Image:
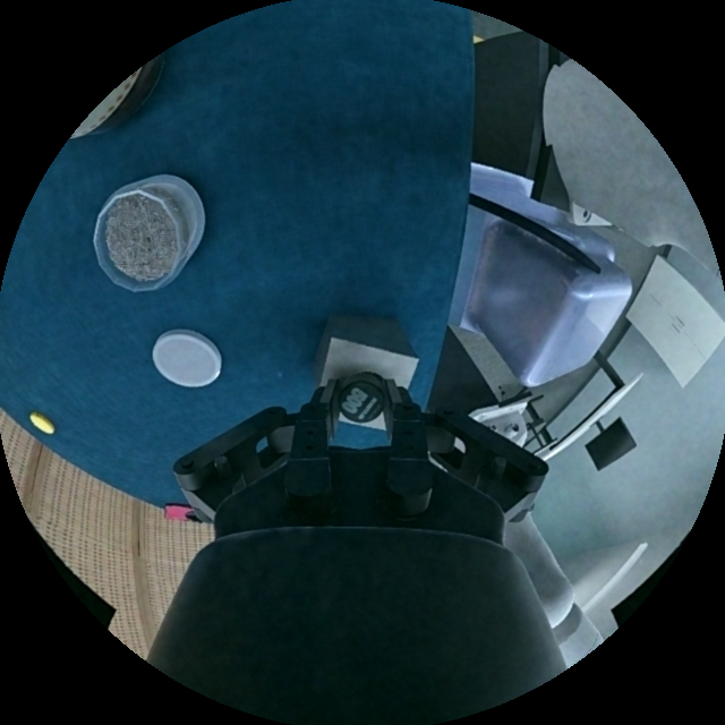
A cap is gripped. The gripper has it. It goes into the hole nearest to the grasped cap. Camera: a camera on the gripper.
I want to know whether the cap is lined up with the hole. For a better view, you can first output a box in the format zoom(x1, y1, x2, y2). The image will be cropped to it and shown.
zoom(310, 320, 430, 440)
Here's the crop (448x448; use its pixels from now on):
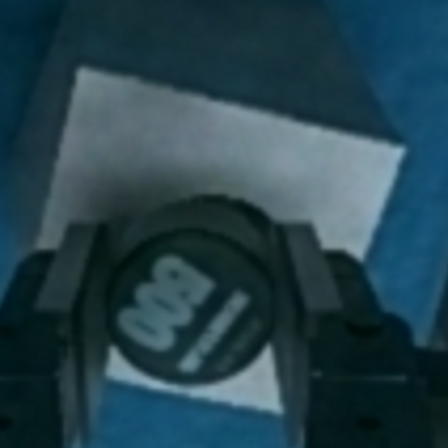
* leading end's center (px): (191, 276)
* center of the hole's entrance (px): (210, 269)
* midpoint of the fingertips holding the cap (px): (190, 290)
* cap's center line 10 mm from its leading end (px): (190, 299)
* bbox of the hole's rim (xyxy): [128, 195, 291, 338]
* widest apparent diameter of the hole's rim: 164 px
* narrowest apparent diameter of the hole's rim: 142 px
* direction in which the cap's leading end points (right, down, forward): [0.00, -0.28, 0.96]
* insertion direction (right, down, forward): [-0.03, -0.38, 0.92]
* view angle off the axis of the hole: 29 degrees
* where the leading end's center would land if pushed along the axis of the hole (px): (190, 268)
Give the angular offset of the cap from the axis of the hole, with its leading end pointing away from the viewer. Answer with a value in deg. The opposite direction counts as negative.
+6
